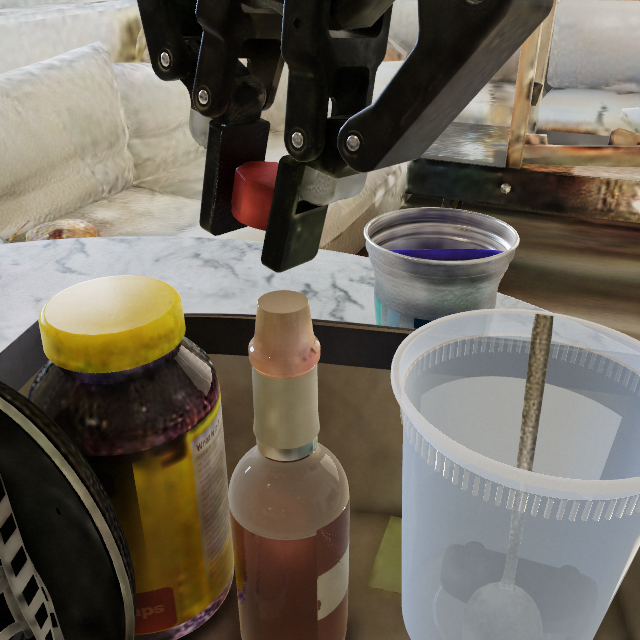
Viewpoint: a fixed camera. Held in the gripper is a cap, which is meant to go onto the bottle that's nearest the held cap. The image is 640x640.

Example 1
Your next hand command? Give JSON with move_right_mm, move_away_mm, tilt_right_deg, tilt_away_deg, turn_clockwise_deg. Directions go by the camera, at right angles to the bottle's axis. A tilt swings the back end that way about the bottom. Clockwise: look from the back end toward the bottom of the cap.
{"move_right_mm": 4.0, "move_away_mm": -3.2, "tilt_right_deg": -11, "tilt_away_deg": 4, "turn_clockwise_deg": 0}

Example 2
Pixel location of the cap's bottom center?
(268, 215)

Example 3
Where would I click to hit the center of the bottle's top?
(282, 301)

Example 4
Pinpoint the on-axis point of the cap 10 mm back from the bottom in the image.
(272, 187)

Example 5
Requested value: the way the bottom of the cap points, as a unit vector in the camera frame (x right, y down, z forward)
[-0.19, 0.83, 0.52]

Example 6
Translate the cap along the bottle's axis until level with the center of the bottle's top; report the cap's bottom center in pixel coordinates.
(271, 297)
